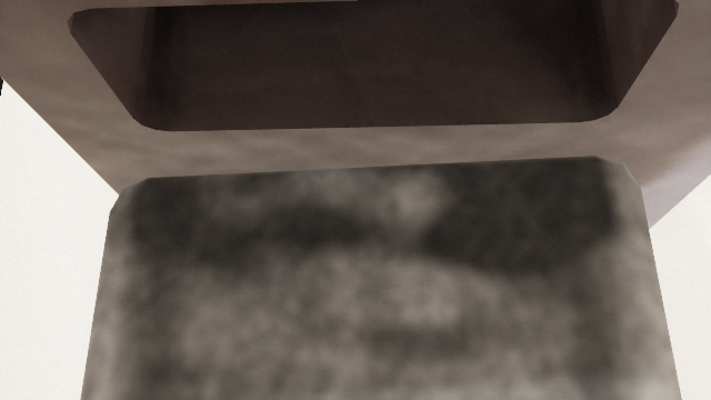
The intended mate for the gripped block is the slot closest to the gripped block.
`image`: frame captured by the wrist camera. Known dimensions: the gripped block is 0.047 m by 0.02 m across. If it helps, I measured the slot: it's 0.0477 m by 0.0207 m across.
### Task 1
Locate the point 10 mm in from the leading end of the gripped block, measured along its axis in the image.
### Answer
(374, 299)

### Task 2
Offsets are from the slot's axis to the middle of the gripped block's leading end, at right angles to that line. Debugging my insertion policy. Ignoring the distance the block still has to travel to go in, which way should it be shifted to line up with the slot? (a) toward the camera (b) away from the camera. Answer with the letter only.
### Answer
a

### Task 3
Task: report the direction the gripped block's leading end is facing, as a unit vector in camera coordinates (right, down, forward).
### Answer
[0.00, -0.91, 0.41]

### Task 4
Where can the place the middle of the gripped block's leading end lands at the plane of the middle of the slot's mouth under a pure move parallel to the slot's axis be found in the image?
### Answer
(372, 132)

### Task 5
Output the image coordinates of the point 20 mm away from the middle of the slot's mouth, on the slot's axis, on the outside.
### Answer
(373, 295)

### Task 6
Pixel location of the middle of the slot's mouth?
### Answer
(370, 73)

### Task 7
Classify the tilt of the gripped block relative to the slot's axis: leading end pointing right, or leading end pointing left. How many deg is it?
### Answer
0°

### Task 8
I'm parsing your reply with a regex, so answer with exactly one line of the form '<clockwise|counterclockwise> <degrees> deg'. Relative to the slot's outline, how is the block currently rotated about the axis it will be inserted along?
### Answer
counterclockwise 3 deg

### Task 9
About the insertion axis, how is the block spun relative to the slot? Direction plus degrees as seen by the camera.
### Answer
CCW 3°

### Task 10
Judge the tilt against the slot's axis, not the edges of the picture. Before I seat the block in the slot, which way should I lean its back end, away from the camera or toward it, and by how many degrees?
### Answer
Away from the camera, by 3 degrees.

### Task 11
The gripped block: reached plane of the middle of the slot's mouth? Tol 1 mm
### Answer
No

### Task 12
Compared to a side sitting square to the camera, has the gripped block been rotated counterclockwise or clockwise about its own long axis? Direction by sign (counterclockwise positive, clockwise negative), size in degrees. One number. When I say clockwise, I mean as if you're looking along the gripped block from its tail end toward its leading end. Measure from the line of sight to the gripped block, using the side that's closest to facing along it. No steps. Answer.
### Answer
4
